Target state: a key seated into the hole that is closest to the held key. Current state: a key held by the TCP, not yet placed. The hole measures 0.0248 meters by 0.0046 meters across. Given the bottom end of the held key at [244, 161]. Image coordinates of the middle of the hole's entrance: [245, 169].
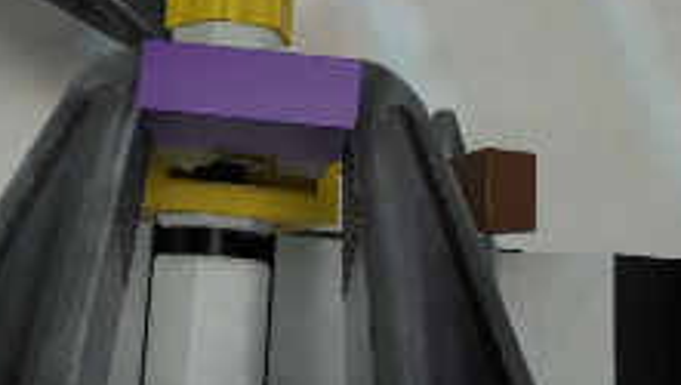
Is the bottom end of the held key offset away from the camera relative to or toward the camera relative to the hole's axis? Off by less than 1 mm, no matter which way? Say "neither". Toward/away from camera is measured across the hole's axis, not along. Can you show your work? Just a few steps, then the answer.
Leading end at [244, 161], hole at [245, 169]
Gap along the axis ≈ 6.0 mm
Pushed straight in, it lands at [232, 166]
Its miss has a component of 10.6 px toward the camera
Scale that way ≈ 6.12 px/mm
Offset = 10.6 / 6.12 = 1.7 mm
Answer: toward
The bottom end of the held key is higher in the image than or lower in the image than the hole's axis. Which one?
higher
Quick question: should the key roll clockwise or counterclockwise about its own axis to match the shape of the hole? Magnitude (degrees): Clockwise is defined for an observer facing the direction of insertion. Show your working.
Across its leading end, its midline runs from [169, 154] to [320, 169]
Matched to the hole, that would run from [169, 157] to [320, 166]
So it's rolled about 2° clockwise
Answer: 2° counterclockwise
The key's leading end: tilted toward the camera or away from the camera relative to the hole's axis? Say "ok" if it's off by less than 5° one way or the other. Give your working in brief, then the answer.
Leading end at [244, 161]
30 mm back along its center line: [247, 112]
If it were straight, that would be at [321, 131]
The difference has a component of 57.4 px toward the camera
At about 7.74 px/mm, that's 57.4 / 7.74 = 7.4 mm
Its back end leans asin(7.4 / 30) = 14° that way, so its leading end points away from the camera
Answer: away
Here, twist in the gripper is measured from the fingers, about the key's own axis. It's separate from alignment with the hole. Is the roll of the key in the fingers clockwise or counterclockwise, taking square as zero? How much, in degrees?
1° clockwise
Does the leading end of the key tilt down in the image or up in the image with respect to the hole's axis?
down
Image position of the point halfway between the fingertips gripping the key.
[248, 90]
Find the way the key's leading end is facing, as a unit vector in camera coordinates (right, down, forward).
[0.00, 0.24, 0.97]
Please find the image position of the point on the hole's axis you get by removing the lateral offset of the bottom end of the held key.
[257, 164]
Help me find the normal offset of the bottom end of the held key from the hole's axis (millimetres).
2.0
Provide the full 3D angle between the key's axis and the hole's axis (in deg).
18
